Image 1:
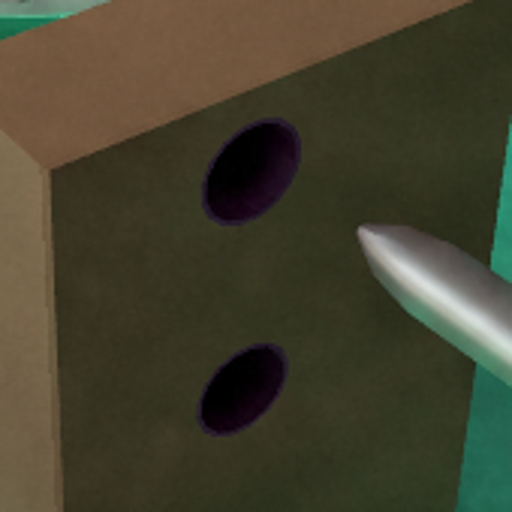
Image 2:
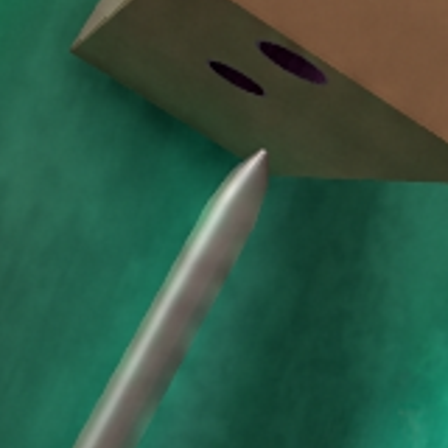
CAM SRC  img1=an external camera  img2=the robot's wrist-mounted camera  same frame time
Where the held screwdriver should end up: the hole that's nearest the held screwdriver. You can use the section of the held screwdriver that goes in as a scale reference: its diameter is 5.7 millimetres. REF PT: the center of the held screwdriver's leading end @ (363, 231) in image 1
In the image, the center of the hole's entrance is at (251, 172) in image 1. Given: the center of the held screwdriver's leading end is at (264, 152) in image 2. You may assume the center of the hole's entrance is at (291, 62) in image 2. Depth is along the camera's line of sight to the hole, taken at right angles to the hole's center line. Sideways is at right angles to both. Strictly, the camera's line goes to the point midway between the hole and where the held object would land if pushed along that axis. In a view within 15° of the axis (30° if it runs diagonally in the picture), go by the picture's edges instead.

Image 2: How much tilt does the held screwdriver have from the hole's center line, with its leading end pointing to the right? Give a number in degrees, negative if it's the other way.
-1

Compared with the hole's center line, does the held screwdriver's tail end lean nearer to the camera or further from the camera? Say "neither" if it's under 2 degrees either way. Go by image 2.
nearer

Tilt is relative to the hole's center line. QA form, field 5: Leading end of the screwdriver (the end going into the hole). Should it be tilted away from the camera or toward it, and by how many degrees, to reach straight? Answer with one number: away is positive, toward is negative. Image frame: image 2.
-5°

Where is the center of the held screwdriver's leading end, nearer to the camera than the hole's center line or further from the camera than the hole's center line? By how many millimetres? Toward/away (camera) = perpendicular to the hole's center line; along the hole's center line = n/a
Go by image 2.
further, 0.5 mm

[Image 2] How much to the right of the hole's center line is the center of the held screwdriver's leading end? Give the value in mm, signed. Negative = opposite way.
+2.3

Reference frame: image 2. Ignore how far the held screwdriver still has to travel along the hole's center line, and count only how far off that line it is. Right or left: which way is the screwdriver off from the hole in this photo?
It's off to the right.

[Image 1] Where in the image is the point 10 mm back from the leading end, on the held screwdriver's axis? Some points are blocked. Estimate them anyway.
(454, 294)

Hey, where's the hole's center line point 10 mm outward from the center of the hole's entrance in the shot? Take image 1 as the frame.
(334, 240)

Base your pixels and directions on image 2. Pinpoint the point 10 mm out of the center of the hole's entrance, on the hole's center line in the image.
(248, 138)

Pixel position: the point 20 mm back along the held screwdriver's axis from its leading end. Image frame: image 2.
(178, 310)

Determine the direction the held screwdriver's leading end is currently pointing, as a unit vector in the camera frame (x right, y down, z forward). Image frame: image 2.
[0.47, -0.84, 0.27]

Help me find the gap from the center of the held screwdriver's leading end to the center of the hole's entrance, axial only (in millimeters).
10.4 mm

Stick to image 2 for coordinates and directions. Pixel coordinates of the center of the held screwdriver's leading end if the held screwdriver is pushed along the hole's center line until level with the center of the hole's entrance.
(309, 73)

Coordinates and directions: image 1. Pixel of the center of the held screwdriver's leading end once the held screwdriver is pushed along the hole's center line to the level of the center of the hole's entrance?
(276, 161)

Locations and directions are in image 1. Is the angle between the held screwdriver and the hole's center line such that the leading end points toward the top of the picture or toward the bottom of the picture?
down

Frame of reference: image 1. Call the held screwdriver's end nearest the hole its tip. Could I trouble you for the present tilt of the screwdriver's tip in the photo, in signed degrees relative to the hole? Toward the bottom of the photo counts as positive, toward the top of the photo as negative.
+3°

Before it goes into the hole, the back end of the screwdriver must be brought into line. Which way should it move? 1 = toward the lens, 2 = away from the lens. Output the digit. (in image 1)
2

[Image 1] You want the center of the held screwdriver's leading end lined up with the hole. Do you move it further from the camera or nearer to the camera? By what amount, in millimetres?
nearer, 1.4 mm

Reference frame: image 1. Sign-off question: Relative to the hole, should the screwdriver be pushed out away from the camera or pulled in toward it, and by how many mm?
In toward the camera, 1.4 mm
